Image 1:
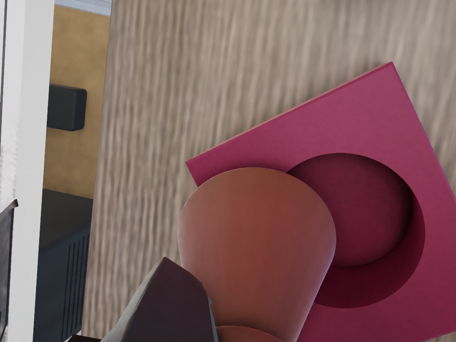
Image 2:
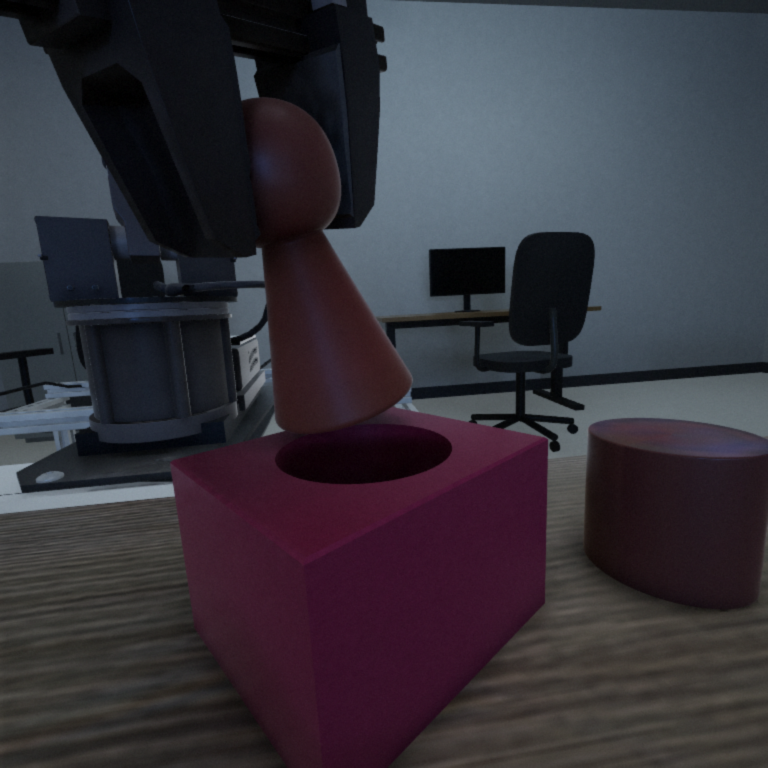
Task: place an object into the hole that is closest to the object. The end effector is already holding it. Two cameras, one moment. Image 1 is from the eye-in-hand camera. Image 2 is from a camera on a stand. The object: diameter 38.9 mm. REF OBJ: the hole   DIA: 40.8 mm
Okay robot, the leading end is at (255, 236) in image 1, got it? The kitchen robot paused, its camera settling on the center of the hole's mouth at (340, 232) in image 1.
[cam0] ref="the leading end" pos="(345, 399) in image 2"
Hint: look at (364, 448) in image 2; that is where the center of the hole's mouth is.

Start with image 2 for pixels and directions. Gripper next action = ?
Swing the object's tail end 13° to the right and 10° away from the viewer, pivoting on its leading end. Shift the object 4.0 mm to the right and 19.9 mm toward the viewer. Then slide it straight in.
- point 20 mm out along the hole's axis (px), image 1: (337, 258)
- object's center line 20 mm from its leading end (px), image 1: (250, 286)
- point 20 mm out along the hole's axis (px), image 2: (359, 363)
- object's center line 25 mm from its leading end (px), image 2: (316, 312)
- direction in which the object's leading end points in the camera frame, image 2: [0.26, 0.90, 0.35]
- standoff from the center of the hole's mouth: 7.8 mm
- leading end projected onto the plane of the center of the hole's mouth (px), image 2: (347, 426)
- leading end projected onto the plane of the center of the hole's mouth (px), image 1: (261, 228)
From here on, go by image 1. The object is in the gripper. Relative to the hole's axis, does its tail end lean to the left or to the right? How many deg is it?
11° right
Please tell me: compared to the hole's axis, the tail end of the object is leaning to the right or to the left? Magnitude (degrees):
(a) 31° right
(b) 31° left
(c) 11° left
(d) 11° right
d
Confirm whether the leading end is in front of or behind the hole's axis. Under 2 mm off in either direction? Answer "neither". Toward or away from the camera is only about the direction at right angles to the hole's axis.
behind
